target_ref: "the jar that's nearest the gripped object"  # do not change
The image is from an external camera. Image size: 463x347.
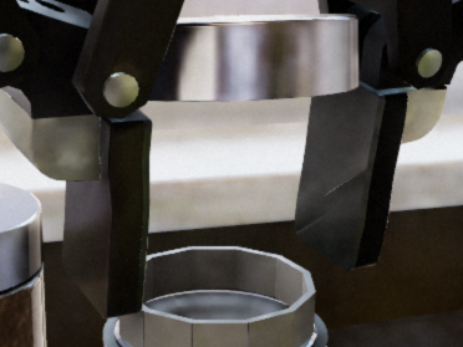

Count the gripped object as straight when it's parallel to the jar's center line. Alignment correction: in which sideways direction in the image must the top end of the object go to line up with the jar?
Right
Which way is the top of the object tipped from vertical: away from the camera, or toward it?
away
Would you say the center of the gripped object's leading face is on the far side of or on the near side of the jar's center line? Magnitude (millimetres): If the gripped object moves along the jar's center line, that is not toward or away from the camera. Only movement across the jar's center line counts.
1.2 mm to the far side
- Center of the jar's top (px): (217, 281)
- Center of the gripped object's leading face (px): (237, 89)
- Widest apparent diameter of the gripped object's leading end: 244 px
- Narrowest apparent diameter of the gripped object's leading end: 21 px
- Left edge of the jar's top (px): (117, 279)
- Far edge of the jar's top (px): (218, 245)
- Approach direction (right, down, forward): [-0.04, 0.93, 0.36]
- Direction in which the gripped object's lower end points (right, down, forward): [0.03, 0.97, 0.22]
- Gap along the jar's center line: 36.8 mm
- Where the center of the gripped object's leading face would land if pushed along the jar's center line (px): (232, 279)
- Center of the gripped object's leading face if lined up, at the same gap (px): (221, 90)
